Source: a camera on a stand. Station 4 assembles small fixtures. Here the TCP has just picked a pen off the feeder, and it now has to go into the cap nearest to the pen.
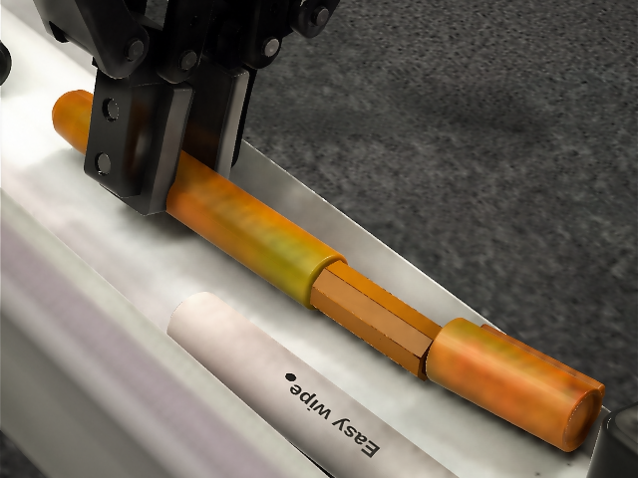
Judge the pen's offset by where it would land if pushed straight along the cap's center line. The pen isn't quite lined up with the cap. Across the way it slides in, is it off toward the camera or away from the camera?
away

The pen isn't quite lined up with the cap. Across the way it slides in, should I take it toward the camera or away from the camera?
toward

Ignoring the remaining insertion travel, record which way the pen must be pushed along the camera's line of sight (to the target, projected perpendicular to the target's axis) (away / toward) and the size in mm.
Toward, 2.0 mm

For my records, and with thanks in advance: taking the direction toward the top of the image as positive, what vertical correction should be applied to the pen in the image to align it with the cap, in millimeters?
+2.7 mm

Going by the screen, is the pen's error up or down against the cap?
The error is down on the screen.

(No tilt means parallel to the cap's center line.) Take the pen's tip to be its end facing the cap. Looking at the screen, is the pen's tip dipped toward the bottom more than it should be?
Yes

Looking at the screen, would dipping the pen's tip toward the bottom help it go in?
No
